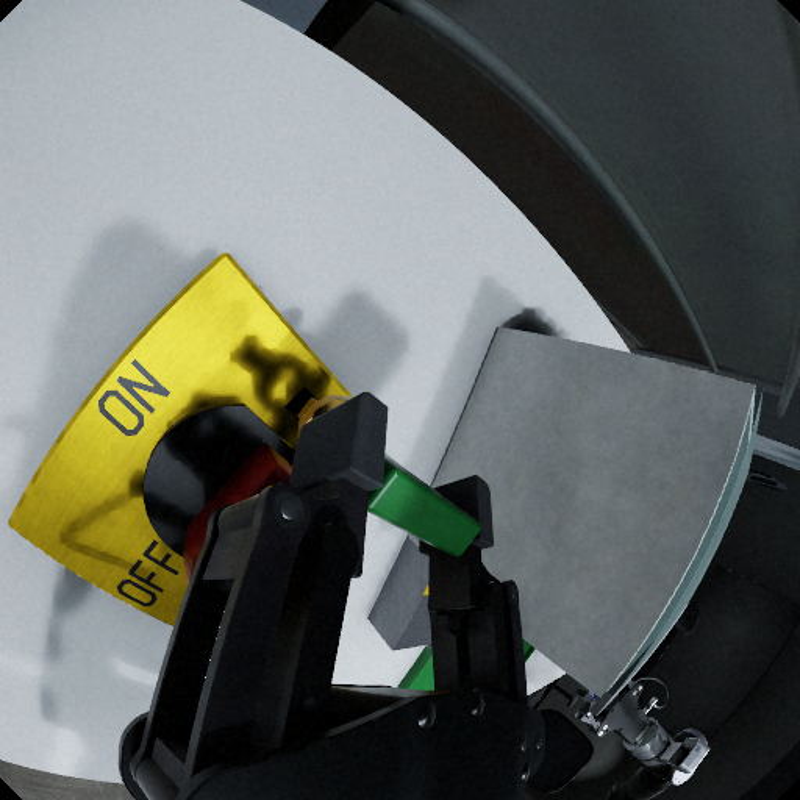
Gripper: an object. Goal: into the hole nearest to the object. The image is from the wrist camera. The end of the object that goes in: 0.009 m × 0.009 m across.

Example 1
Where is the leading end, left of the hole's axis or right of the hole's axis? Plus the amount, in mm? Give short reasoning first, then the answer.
Leading end at (311, 411), hole at (303, 406)
Gap along the axis ≈ 14.9 mm
Pushed straight in, it lands at (298, 400)
Its miss has a component of 4.6 px left
Scale that way ≈ 2.38 px/mm
Offset = 4.6 / 2.38 = 1.9 mm
=> Left, 1.9 mm
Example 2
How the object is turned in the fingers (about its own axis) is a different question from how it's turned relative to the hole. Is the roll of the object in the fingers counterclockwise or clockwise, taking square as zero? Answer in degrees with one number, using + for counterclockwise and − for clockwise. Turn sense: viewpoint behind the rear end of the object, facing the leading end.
-2
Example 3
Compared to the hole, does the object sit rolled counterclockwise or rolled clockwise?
Counterclockwise
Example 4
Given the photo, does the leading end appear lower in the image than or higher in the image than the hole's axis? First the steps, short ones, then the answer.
Leading end at (311, 411), hole at (303, 406)
Gap along the axis ≈ 14.9 mm
Pushed straight in, it lands at (298, 400)
Its miss has a component of 6.1 px up in the image
Scale that way ≈ 2.38 px/mm
Offset = 6.1 / 2.38 = 2.6 mm
=> Higher
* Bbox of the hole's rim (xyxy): [286, 387, 321, 423]
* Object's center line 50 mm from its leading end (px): (374, 469)
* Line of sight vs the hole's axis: 25°
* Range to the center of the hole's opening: 15.4 cm
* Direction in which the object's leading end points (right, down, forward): [-0.52, -0.27, 0.81]
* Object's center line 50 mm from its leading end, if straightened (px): (376, 467)
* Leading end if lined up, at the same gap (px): (316, 417)
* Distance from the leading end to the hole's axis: 3.2 mm
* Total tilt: 1°
